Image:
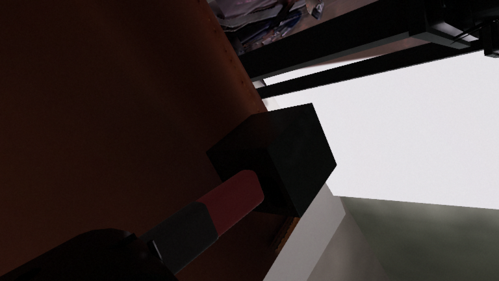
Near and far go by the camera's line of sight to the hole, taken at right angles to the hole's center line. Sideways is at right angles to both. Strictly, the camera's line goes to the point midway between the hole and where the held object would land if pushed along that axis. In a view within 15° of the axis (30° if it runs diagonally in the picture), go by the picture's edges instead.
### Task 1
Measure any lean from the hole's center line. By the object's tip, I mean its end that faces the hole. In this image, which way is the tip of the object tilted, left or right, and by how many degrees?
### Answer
Right, 8 degrees

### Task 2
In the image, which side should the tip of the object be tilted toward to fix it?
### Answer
Left

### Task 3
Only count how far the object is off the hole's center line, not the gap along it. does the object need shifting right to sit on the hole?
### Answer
yes

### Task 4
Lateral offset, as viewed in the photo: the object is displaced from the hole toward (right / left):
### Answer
Left

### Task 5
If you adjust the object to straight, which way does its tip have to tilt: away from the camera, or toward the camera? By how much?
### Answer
Toward the camera, 2 degrees

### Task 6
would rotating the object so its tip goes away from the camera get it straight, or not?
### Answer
no
